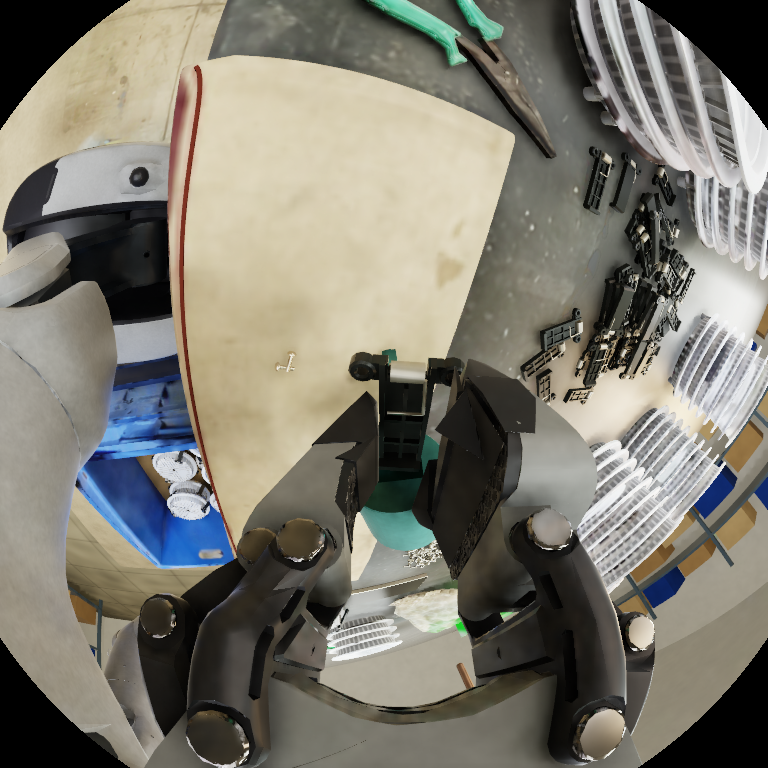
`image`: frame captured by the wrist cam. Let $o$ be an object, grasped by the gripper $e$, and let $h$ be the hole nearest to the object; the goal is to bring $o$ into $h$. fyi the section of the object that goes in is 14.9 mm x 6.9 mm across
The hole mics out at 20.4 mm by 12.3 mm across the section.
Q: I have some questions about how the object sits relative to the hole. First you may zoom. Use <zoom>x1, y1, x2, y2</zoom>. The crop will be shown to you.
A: <zoom>290, 320, 470, 500</zoom>
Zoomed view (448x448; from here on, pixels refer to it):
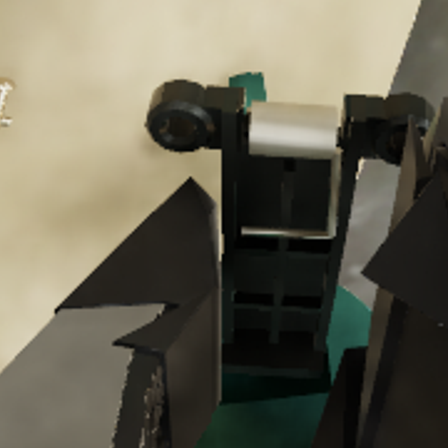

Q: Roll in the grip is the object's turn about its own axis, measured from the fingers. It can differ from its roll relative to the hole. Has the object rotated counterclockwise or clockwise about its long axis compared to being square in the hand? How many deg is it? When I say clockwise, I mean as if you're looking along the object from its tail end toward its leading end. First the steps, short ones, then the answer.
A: Across its leading end, its midline runs from (222, 352) to (322, 358)
Square in the fingers, that would run from (222, 353) to (322, 358)
So it's rolled about 1° clockwise
Answer: 1 deg clockwise

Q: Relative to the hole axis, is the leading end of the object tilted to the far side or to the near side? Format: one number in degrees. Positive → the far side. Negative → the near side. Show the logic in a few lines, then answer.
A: Leading end at (272, 355)
30 mm back along its center line: (284, 226)
If it were straight, that would be at (239, 214)
The difference has a component of 19.1 px to the near side
At about 5.89 px/mm, that's 19.1 / 5.89 = 3.2 mm
Its tail end leans asin(3.2 / 30) = 6° that way, so its leading end points to the far side
Answer: 6

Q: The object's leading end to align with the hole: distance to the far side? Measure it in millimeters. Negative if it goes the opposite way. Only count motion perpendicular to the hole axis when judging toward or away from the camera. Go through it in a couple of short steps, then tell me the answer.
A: Leading end at (272, 355), hole at (262, 366)
Gap along the axis ≈ 3.7 mm
Pushed straight in, it lands at (275, 369)
Its miss has a component of 6.1 px to the near side
Scale that way ≈ 5.34 px/mm
Offset = 6.1 / 5.34 = 1.1 mm
Answer: 1.1

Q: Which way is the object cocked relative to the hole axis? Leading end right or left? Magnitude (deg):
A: 9 deg left
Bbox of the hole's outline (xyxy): [196, 326, 332, 407]
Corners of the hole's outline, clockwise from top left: (197, 341), (324, 326), (332, 391), (196, 407)
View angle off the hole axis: 35 deg
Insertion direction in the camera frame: [0.17, 0.75, 0.64]
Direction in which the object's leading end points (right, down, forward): [-0.01, 0.70, 0.71]
